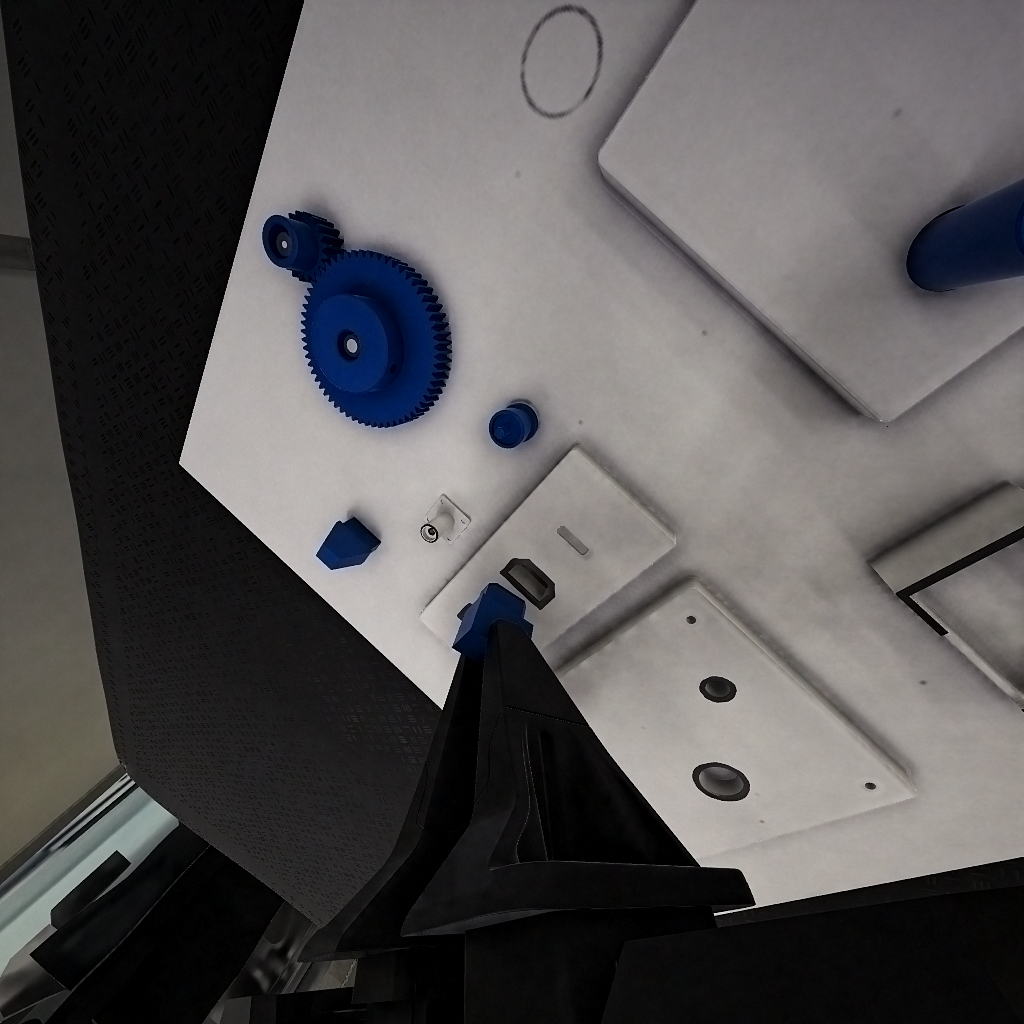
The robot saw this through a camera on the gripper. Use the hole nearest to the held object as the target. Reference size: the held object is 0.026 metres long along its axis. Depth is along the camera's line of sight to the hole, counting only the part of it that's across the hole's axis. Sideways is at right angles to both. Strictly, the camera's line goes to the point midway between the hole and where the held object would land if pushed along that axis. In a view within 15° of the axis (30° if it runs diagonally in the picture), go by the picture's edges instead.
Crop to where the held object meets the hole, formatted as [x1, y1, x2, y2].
[470, 510, 590, 630]
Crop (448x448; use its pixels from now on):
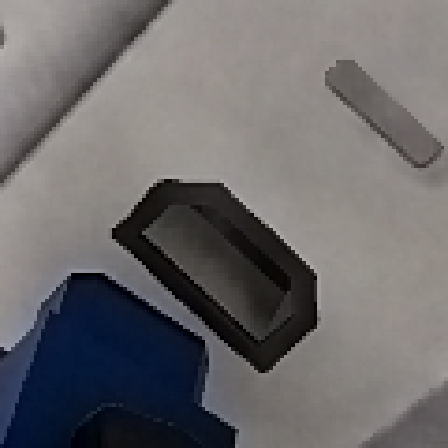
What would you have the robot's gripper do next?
Tilt the held object's rear end 13° left and 4° towards the camera, pivoting on its leading end. Move the held object 4.9 mm right and 3.7 mm away from the camera. Then guide it straight in.
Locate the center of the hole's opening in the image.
x=225, y=267
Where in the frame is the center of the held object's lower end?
x=130, y=328
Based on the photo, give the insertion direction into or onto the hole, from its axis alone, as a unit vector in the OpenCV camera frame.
[0.34, -0.36, 0.87]
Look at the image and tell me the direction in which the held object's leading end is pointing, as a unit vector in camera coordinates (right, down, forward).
[0.18, -0.51, 0.84]
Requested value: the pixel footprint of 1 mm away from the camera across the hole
7.3
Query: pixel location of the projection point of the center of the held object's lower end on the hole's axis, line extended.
x=156, y=380
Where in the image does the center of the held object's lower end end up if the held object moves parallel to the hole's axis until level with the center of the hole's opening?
x=202, y=220
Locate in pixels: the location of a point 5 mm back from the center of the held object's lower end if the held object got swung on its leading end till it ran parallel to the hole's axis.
x=111, y=356
